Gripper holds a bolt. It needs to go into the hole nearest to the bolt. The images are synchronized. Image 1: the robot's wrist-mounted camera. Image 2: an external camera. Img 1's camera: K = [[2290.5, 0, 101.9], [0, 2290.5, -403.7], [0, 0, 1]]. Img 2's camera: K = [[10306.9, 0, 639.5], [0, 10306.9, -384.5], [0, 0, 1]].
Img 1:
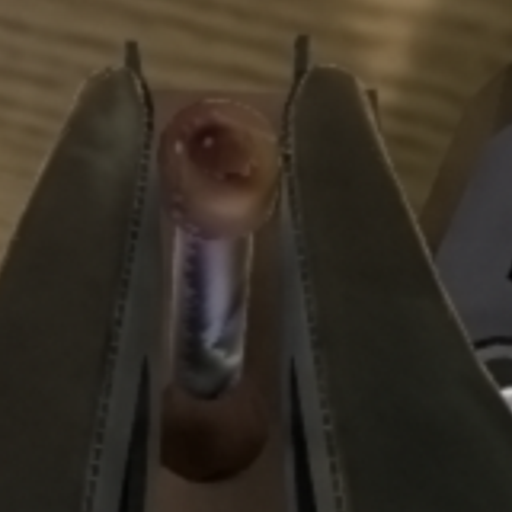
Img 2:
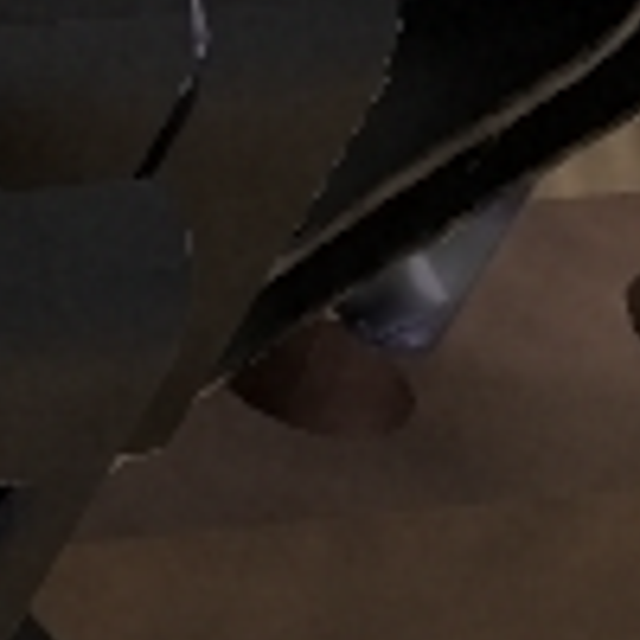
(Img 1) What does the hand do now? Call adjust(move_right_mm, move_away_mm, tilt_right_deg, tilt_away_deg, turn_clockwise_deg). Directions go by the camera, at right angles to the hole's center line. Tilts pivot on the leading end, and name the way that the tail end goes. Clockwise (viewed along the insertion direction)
adjust(-0.8, -3.0, -9, 2, 0)
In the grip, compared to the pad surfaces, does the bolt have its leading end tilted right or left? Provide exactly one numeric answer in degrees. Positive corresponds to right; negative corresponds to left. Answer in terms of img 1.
-2.7
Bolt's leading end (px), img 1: [205, 371]
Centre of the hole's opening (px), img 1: [207, 424]
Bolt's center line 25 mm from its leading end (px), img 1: [215, 177]
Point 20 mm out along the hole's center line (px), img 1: [170, 275]
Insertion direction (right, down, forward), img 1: [0.16, 0.76, 0.63]
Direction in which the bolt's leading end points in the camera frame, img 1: [0.00, 0.76, 0.64]
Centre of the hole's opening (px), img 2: [307, 369]
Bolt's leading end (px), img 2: [380, 318]
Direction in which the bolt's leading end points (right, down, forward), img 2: [-0.44, 0.73, 0.52]
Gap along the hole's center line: 2.3 mm
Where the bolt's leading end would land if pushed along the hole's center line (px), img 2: [362, 361]
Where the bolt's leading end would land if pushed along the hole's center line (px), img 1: [209, 387]
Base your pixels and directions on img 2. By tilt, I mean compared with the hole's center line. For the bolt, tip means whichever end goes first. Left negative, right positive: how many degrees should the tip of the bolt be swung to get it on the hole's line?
7.2°
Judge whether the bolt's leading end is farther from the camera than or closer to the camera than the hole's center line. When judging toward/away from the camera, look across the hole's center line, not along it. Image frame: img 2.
Farther
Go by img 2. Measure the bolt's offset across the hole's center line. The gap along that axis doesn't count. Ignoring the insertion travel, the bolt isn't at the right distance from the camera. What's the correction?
Bring it closer to the camera.
